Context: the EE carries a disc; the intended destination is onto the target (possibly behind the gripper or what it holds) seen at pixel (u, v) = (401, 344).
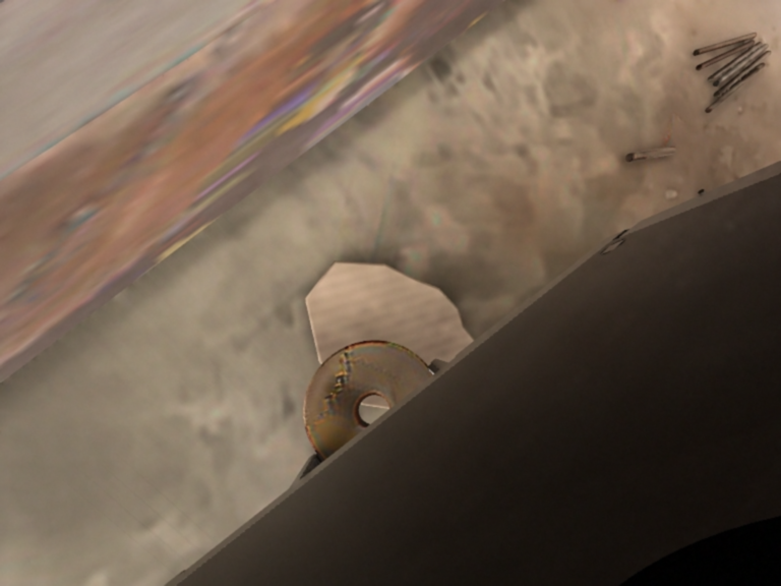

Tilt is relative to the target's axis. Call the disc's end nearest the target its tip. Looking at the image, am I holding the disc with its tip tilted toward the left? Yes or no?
No
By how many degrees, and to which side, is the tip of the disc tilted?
7° to the right
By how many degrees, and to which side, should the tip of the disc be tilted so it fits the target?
7° to the left
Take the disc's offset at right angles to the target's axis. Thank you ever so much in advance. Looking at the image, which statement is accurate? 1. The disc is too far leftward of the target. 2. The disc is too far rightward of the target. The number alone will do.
1
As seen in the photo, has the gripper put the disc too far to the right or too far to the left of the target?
It has put it too far to the left.
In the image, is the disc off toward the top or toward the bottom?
Bottom
